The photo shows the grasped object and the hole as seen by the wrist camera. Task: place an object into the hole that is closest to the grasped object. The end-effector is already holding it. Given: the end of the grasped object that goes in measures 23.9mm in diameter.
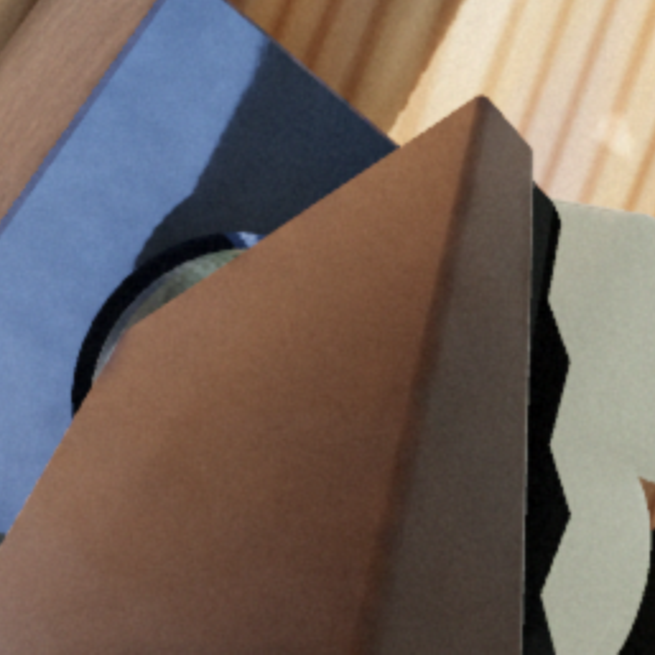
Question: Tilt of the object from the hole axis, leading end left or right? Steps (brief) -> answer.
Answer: Leading end at (241, 397)
30 mm back along its center line: (421, 518)
If it were straight, that would be at (443, 525)
The difference has a component of 21.6 px left
At about 14.81 px/mm, that's 21.6 / 14.81 = 1.5 mm
Its rear end leans asin(1.5 / 30) = 3° that way, so its leading end points right
=> right
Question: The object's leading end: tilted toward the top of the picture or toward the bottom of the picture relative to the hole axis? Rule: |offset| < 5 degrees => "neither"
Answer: neither
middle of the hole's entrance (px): (227, 385)
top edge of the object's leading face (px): (234, 248)
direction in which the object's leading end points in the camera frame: [-0.50, -0.16, 0.85]
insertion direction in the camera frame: [-0.54, -0.18, 0.82]
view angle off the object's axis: 25 degrees
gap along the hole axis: 3.5 mm
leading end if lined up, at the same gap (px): (244, 396)
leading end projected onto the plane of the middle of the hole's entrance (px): (224, 386)
